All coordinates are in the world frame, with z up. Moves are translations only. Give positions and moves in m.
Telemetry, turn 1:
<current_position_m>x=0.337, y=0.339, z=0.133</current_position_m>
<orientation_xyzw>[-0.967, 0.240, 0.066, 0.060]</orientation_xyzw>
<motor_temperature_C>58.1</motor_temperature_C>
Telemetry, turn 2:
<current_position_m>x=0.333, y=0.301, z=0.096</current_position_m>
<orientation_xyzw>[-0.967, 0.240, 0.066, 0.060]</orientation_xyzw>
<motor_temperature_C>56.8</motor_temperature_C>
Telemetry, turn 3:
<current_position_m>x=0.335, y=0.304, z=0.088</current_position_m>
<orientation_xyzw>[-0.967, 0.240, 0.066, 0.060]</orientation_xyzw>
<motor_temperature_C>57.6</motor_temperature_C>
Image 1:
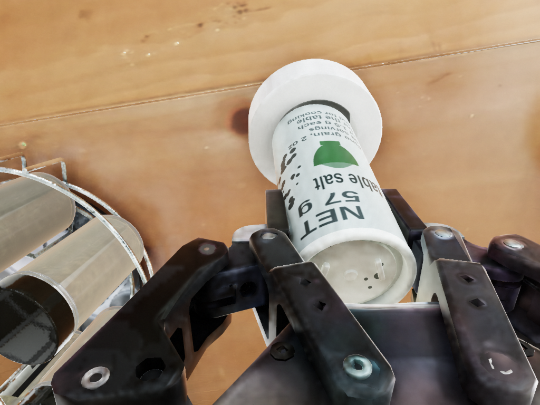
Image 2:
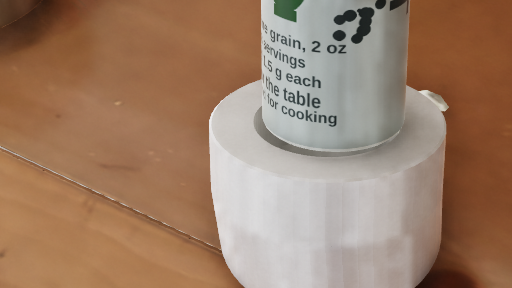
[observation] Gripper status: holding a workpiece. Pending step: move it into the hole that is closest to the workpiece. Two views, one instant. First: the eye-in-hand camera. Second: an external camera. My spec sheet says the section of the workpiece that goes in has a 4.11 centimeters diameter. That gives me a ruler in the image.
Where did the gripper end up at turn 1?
x=0.337, y=0.339, z=0.133
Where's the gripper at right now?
x=0.335, y=0.304, z=0.088
